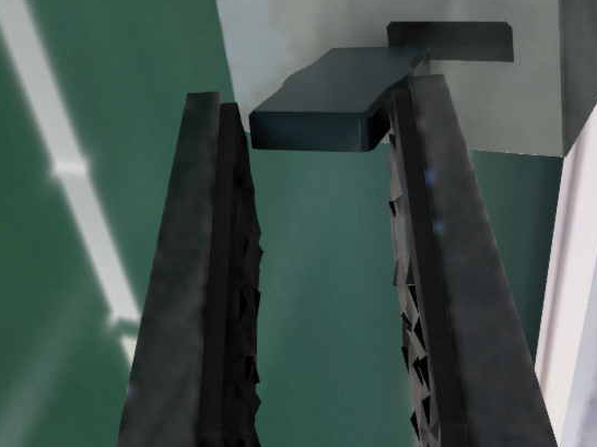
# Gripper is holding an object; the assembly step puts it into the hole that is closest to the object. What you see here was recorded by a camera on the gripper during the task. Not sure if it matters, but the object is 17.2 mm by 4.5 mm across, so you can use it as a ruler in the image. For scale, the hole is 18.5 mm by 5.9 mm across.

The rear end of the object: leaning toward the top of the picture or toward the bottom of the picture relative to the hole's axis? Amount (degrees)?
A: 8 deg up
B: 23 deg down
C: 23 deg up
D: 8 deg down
A
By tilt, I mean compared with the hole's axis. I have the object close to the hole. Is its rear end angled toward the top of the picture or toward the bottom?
Top
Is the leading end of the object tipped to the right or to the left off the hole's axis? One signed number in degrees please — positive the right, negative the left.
-8
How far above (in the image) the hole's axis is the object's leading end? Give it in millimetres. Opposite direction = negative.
-4
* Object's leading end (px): [380, 61]
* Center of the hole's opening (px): [448, 41]
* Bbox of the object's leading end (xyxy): [329, 44, 432, 76]
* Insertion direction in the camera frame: [0.52, -0.44, 0.73]
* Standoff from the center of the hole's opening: 4 mm
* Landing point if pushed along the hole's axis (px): [390, 51]
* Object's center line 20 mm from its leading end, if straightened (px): [318, 116]
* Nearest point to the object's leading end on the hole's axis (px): [438, 50]
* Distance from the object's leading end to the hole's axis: 9 mm
